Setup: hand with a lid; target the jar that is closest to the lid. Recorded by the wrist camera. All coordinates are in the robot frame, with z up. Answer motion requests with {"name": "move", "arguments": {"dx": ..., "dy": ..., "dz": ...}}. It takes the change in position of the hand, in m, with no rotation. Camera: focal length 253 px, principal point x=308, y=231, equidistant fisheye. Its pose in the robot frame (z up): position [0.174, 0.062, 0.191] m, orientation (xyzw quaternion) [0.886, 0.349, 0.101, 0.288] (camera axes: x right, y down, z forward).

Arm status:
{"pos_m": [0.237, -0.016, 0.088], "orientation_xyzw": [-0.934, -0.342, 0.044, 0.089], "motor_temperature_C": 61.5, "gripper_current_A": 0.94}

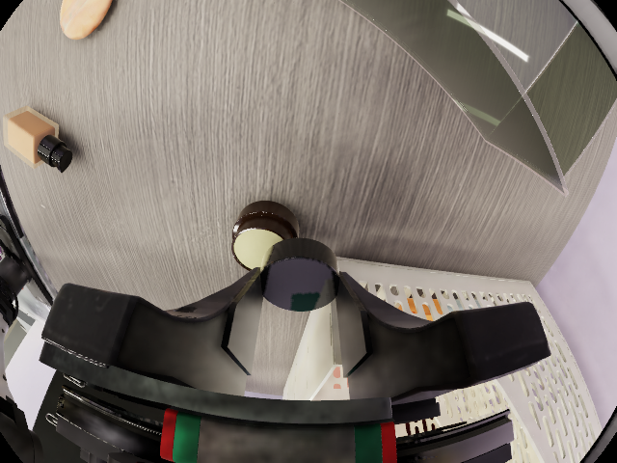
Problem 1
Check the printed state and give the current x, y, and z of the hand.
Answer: [0.237, -0.016, 0.088]

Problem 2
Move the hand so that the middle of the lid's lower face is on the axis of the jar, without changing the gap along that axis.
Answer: {"name": "move", "arguments": {"dx": -0.018, "dy": -0.018, "dz": 0.000}}

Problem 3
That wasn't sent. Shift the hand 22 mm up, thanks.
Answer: {"name": "move", "arguments": {"dx": 0.000, "dy": 0.000, "dz": 0.022}}
